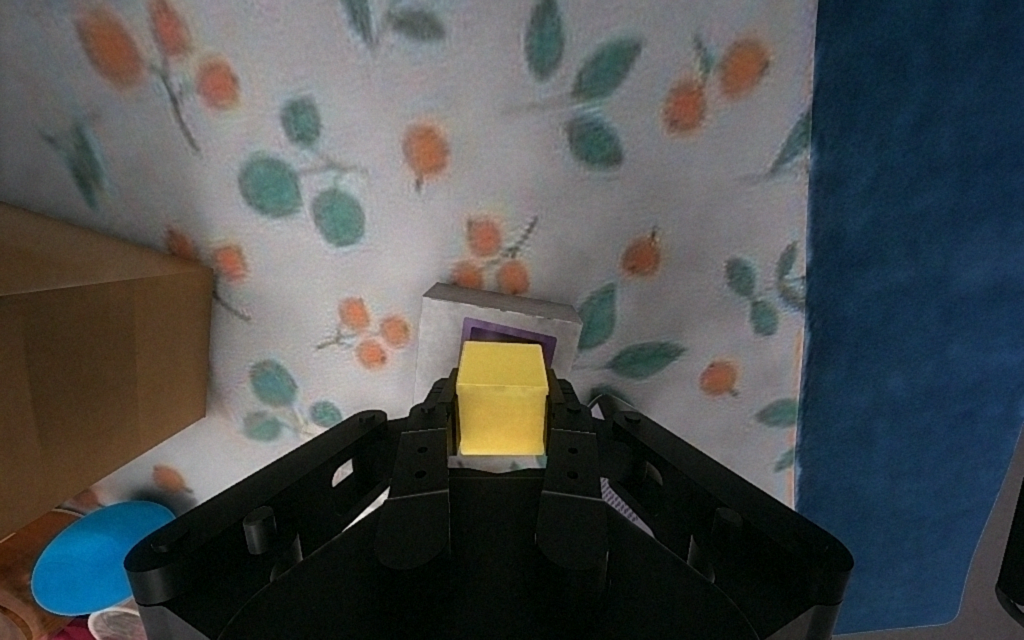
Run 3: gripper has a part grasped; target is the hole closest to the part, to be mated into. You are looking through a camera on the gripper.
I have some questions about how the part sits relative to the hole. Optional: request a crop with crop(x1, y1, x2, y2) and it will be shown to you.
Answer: crop(420, 240, 630, 450)
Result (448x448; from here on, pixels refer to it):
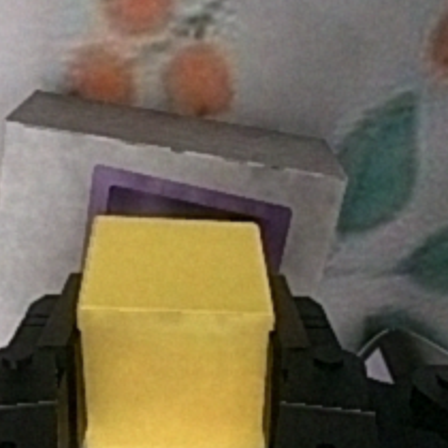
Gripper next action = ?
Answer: Swing the part's rear end 6 deg closer to the camera, pivoting on its leading end. Twist it 10 deg clockwise, as seen from its rear end. Shift the part 3.8 mm farther from the camera. Then push it straight in.
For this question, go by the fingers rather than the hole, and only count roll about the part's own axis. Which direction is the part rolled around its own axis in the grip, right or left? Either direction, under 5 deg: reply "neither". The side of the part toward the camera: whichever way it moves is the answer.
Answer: neither
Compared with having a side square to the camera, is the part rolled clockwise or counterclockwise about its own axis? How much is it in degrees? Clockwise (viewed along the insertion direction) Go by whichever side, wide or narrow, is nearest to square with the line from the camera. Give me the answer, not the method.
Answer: 2 deg counterclockwise
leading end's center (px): (178, 286)
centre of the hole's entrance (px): (178, 276)
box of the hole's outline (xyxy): [88, 185, 275, 360]
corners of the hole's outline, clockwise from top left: (109, 185), (275, 212), (241, 360), (88, 336)
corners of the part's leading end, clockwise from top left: (94, 214), (259, 212), (254, 352), (104, 354)
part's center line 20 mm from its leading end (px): (176, 342)
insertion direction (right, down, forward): [0.01, -0.32, 0.95]
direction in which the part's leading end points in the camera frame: [-0.01, -0.42, 0.91]
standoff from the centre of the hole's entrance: 12.6 mm
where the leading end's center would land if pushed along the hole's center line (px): (179, 262)
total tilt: 6 deg
